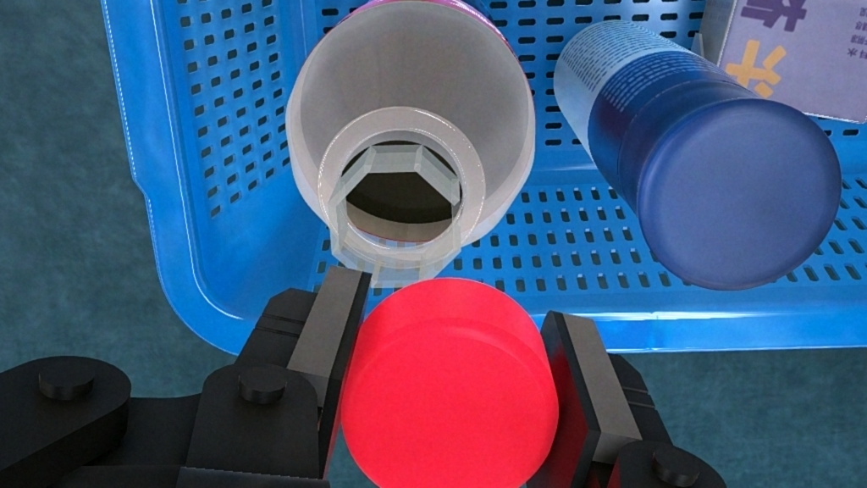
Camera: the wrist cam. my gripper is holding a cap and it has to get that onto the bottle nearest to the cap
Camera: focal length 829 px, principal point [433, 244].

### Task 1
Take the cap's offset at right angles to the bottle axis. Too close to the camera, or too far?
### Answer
Too far.
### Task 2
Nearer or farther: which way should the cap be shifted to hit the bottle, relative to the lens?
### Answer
Nearer
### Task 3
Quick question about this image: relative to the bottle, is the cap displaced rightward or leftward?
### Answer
It's displaced rightward.
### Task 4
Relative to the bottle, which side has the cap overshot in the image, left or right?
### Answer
Right
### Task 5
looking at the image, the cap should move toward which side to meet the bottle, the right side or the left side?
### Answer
the left side
